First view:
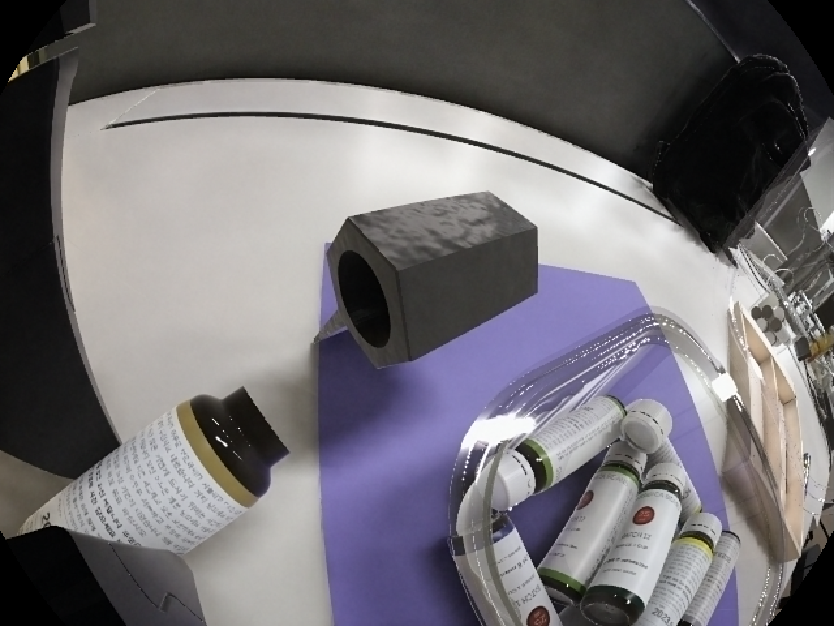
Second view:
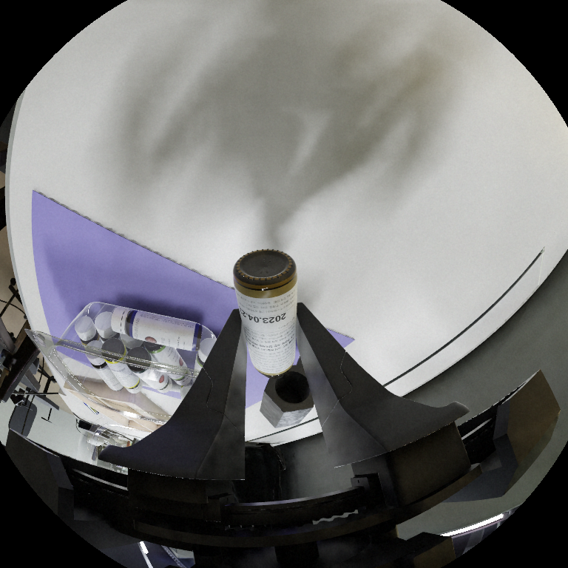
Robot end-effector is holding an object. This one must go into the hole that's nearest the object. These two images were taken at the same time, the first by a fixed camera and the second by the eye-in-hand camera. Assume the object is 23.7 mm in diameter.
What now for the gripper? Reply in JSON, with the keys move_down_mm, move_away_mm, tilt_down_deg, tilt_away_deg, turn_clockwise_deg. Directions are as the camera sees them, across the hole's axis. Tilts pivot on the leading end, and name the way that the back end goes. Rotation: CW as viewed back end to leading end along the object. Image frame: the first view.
{"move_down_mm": -15.5, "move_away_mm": 7.7, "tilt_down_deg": -10, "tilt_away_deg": 2, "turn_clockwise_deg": 0}
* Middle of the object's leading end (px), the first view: (265, 419)
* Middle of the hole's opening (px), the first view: (361, 300)
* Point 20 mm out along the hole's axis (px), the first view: (286, 329)
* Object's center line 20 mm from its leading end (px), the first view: (188, 474)
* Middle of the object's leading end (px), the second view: (274, 366)
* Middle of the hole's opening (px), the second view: (293, 386)
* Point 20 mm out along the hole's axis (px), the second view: (298, 374)
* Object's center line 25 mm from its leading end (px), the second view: (271, 340)
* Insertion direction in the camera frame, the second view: [-0.15, 0.75, 0.64]
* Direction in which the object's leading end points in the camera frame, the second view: [0.02, 0.78, 0.62]
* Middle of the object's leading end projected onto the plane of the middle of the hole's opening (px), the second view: (268, 388)
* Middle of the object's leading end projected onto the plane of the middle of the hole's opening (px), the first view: (399, 355)

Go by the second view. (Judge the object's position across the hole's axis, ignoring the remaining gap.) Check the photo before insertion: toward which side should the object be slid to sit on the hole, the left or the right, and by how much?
The right, 15.8 mm
